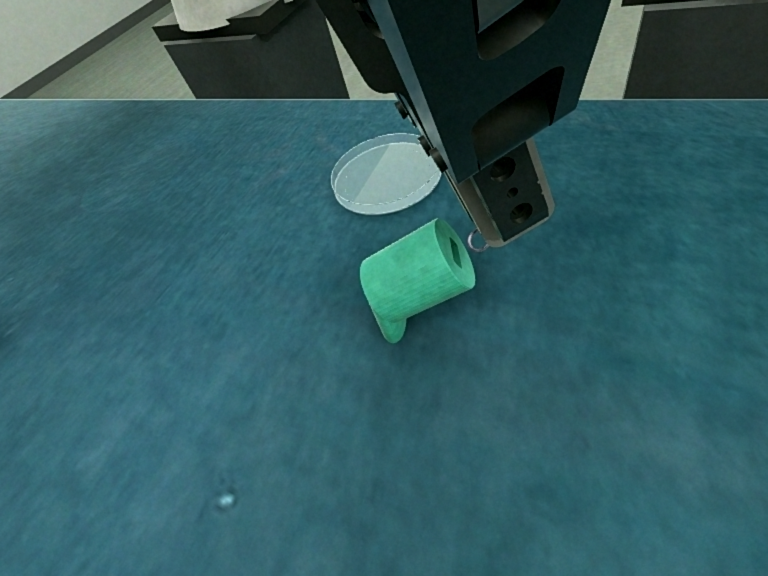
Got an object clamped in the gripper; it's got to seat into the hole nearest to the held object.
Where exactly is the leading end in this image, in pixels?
(469, 247)
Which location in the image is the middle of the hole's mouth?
(455, 252)
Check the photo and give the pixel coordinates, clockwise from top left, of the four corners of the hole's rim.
(449, 235), (457, 244), (462, 270), (453, 261)
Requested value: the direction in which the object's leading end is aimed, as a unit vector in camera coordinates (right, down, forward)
[-0.72, 0.60, 0.35]
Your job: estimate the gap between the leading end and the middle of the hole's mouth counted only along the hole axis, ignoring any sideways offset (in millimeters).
6.4
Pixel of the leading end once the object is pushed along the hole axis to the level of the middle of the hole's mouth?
(453, 256)
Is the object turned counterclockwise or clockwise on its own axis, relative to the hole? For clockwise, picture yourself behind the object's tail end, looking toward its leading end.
counterclockwise
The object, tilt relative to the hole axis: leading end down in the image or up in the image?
down
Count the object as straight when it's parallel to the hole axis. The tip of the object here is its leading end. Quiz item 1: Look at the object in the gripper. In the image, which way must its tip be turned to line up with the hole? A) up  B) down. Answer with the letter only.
A
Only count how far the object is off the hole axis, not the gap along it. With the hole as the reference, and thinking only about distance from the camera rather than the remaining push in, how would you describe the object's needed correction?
Further from the camera
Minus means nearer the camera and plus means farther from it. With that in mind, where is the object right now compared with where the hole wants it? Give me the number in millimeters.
-4.6 mm
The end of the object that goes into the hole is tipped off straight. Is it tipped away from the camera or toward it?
toward
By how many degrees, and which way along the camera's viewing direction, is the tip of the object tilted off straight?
7° toward the camera
